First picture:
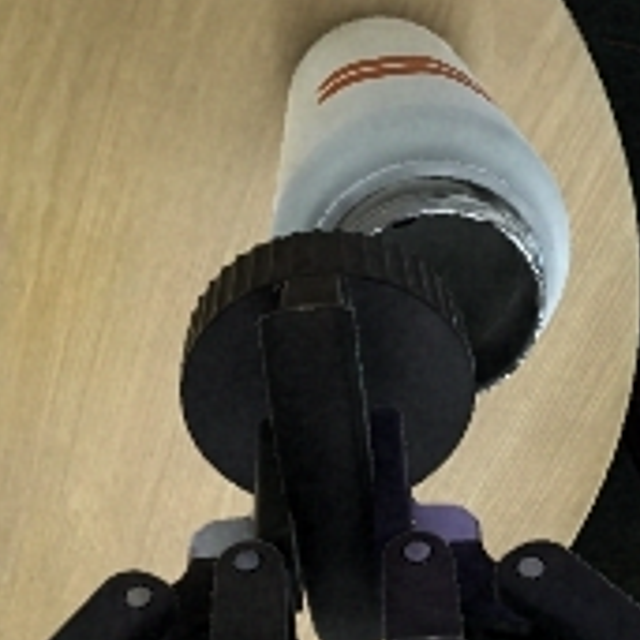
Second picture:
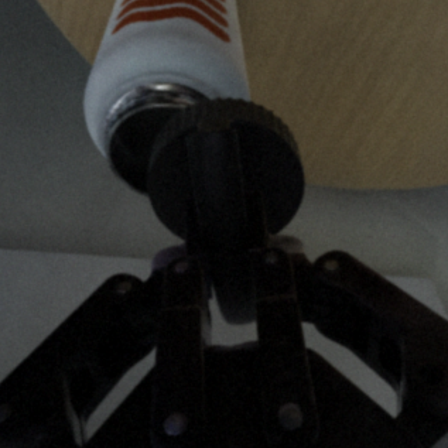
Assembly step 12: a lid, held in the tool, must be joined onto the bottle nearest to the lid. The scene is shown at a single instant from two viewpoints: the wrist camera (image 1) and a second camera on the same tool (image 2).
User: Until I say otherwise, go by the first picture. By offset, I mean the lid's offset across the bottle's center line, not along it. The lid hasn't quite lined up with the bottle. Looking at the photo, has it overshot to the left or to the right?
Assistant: It has overshot to the left.
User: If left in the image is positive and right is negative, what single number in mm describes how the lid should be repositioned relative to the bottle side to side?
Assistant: -29.2 mm
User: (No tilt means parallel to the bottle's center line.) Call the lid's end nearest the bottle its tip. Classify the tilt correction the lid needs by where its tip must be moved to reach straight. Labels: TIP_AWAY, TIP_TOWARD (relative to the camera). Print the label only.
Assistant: TIP_AWAY
